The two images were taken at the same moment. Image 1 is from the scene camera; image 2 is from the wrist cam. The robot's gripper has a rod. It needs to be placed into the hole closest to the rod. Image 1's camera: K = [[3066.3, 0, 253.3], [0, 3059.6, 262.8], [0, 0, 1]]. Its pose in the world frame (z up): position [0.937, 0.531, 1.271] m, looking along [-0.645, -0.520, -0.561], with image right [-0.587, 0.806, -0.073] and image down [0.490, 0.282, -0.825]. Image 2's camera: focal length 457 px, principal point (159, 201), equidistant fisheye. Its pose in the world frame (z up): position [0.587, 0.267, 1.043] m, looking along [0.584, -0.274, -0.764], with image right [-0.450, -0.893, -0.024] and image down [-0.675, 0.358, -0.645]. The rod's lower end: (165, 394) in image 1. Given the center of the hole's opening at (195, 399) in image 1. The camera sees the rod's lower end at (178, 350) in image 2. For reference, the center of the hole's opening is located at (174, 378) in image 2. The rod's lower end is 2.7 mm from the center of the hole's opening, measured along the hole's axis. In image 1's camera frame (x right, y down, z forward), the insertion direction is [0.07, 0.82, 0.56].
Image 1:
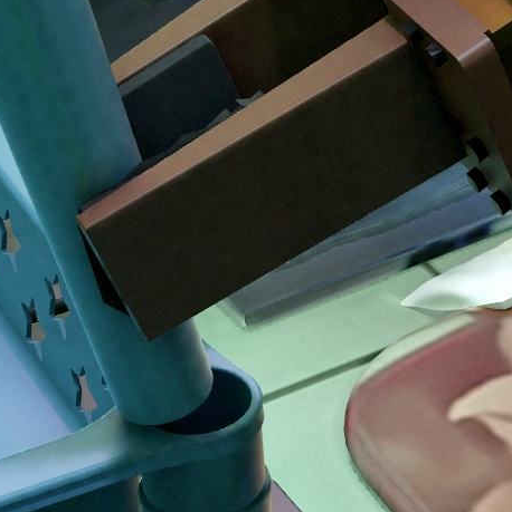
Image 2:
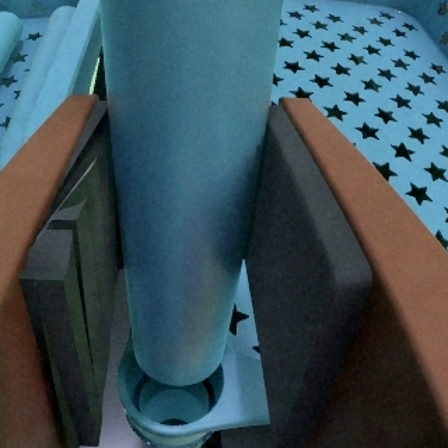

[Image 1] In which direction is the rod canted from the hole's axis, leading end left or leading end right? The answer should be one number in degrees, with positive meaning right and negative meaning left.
11
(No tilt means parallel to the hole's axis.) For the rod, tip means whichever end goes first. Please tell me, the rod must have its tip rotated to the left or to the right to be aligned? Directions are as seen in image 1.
To the left.
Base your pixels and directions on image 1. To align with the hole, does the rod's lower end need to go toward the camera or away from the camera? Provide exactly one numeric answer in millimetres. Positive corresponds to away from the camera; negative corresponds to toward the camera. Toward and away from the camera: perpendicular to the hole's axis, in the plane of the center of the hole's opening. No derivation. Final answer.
1.1
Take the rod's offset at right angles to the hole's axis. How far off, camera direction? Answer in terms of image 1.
1.1 mm too close to the camera.
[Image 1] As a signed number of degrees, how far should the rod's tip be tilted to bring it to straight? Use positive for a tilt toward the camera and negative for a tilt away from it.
+3°
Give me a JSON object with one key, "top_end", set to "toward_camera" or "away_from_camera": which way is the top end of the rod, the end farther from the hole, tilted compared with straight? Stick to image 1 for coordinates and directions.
{"top_end": "toward_camera"}
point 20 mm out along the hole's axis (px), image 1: (185, 305)
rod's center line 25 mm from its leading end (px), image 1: (125, 284)
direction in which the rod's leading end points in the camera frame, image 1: [0.25, 0.76, 0.60]
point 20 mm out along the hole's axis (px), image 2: (174, 340)
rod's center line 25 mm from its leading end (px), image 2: (182, 263)
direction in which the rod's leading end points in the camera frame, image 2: [0.01, 0.78, 0.62]
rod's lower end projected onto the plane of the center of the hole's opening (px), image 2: (178, 354)
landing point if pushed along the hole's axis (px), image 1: (167, 406)
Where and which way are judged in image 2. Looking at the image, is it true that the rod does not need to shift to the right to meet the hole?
Yes
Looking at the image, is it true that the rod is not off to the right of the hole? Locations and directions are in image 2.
No
